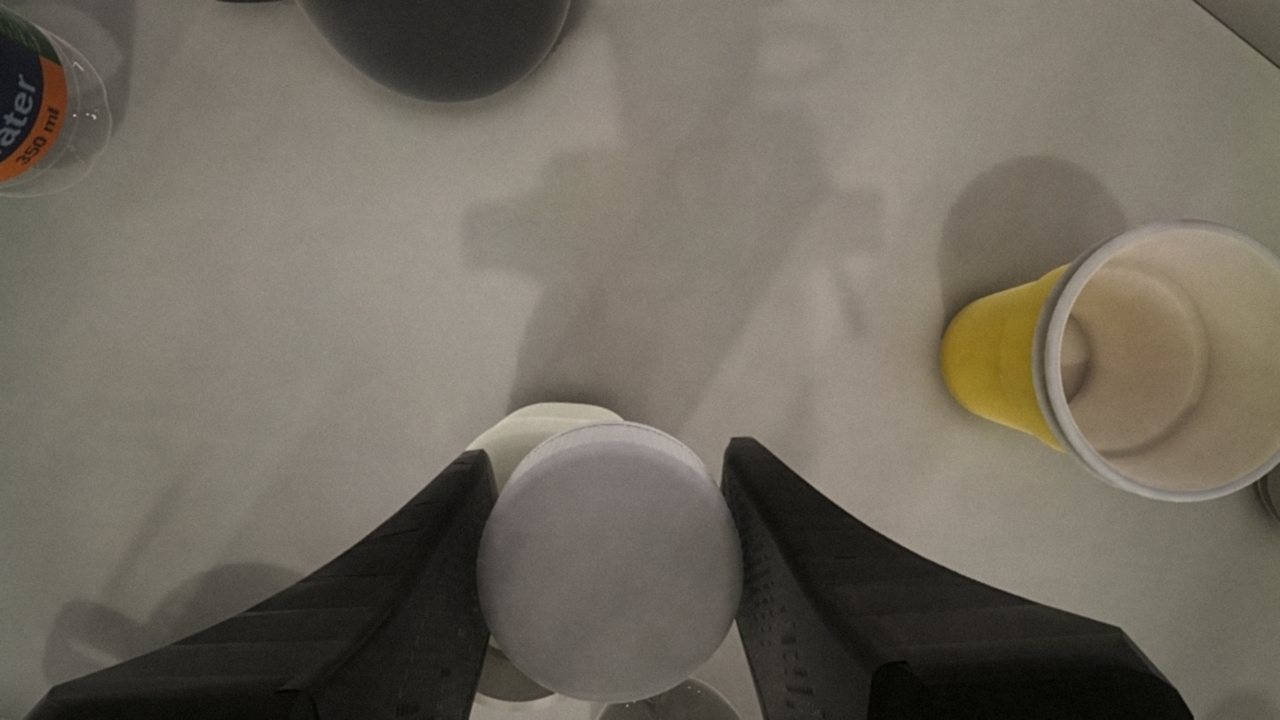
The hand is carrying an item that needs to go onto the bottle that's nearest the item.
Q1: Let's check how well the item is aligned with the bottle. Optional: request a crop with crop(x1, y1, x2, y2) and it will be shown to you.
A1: crop(300, 120, 900, 720)
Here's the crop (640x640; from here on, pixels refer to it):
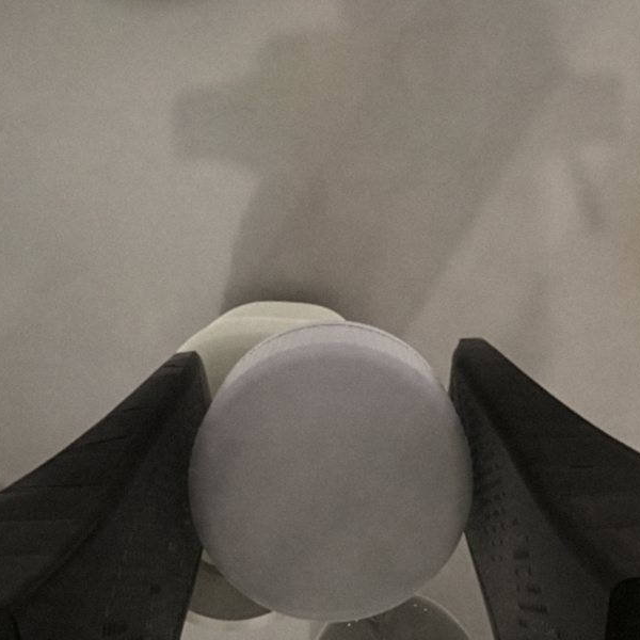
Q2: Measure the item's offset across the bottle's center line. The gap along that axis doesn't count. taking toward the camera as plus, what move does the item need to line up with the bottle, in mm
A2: -16.8 mm
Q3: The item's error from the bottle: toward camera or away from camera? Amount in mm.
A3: Toward camera, 16.8 mm.
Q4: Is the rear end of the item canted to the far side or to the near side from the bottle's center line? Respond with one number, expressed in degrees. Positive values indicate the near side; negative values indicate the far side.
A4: -3.6
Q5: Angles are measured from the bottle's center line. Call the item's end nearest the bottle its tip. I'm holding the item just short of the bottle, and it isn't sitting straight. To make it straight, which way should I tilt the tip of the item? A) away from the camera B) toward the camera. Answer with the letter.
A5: A
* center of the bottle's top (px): (234, 528)
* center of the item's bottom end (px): (332, 444)
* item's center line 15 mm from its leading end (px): (331, 480)
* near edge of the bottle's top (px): (252, 424)
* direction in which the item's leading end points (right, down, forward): [-0.03, -0.07, 1.00]
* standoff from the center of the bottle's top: 0.0041 m
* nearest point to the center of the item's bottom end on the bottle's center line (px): (230, 538)
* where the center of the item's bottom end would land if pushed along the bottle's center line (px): (332, 437)
